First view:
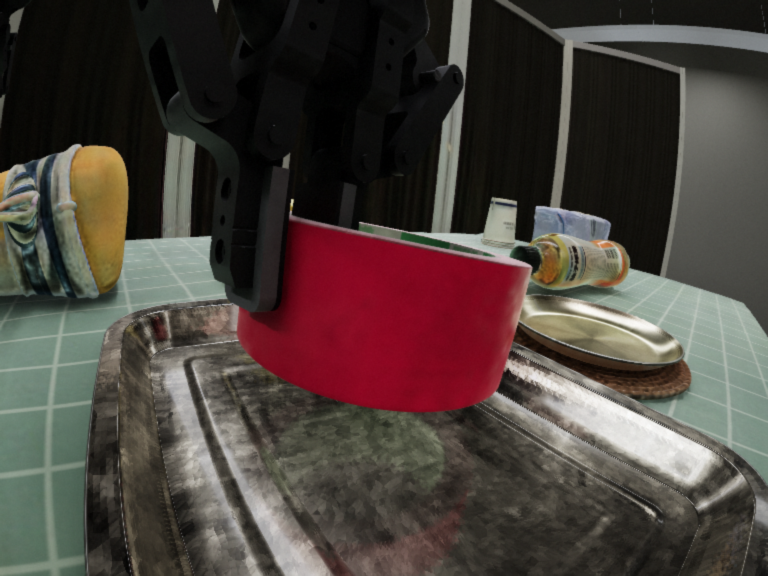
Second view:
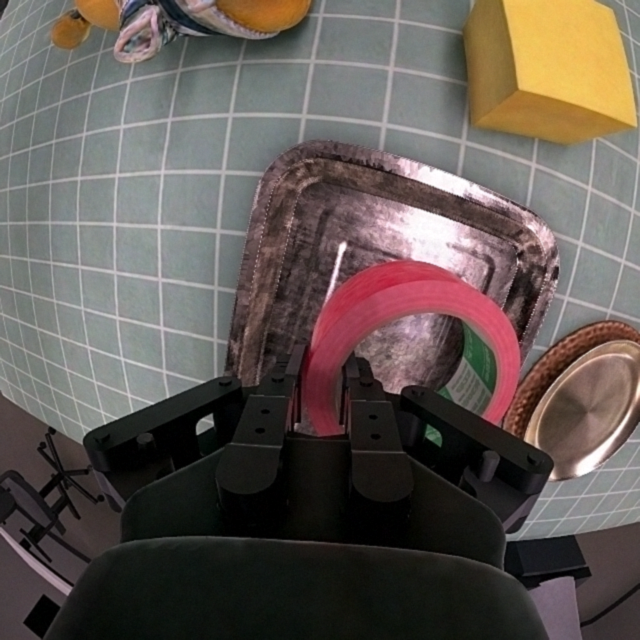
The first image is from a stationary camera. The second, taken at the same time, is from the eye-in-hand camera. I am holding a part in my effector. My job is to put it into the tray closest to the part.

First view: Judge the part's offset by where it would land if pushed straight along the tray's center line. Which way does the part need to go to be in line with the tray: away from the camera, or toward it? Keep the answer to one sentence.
It needs to go toward the camera.
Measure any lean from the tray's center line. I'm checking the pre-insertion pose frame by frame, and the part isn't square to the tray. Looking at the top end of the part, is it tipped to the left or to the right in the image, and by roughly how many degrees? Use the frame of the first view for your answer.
To the right, about 5°
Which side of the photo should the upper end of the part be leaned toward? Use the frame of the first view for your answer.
The left.
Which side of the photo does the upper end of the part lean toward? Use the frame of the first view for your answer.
The right.
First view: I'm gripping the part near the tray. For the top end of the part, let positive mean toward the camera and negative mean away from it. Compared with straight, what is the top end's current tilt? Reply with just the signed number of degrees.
-4
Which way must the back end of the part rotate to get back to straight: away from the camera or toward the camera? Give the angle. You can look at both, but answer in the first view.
Toward the camera, 4°
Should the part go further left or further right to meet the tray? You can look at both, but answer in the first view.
right
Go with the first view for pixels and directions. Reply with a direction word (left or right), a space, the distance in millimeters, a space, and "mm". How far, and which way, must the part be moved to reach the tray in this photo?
right 8.2 mm
